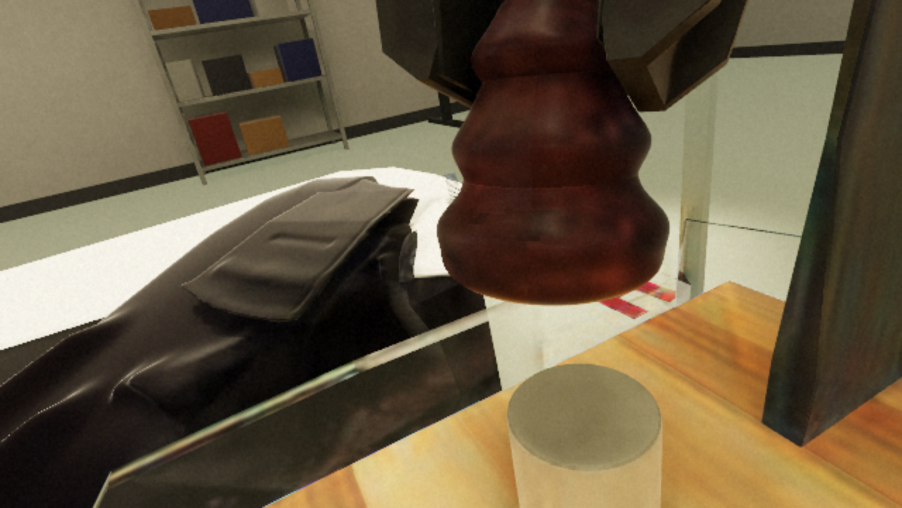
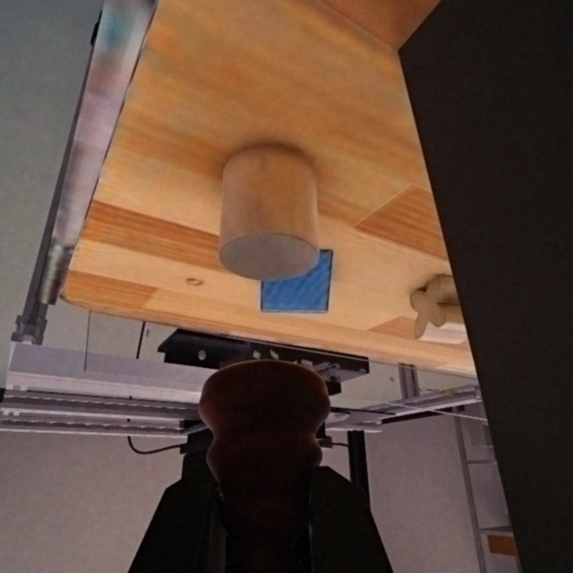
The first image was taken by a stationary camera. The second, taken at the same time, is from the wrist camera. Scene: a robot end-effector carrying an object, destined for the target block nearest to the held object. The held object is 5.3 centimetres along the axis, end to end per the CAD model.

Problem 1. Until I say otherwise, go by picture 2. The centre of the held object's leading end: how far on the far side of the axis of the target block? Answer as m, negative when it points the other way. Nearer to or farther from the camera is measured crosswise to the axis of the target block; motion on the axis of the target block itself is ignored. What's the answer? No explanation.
0.0070
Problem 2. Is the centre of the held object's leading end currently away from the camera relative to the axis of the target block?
yes
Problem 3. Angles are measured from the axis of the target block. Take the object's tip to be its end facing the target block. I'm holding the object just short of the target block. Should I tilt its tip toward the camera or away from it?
Toward the camera.
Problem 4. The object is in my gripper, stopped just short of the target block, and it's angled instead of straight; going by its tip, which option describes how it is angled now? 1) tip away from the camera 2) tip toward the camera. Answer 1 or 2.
1
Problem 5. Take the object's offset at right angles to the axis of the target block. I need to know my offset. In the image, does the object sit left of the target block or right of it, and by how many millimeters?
Left of it, 0.9 mm
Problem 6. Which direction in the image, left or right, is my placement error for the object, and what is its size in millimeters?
Left, 0.9 mm
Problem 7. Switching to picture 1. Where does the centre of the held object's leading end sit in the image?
(547,274)
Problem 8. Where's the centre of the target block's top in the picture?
(580,407)
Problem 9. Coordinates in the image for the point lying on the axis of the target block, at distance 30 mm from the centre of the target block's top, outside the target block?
(571,267)
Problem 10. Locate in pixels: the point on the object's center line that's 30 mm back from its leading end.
(547,67)
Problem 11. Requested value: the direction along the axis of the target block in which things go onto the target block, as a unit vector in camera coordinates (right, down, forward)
[0.16, 0.90, 0.40]
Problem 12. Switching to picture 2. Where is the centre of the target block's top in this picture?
(269,260)
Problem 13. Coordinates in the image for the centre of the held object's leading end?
(265,379)
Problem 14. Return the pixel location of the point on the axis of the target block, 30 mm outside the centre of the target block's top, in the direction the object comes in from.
(268,365)
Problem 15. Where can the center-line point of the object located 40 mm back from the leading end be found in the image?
(264,558)
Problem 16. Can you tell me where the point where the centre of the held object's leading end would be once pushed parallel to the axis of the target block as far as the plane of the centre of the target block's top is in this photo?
(265,271)
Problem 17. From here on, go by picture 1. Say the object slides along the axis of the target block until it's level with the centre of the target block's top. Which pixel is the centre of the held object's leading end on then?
(561,431)
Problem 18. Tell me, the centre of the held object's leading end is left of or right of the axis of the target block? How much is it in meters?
left, 0.0038 m
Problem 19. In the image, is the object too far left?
Yes
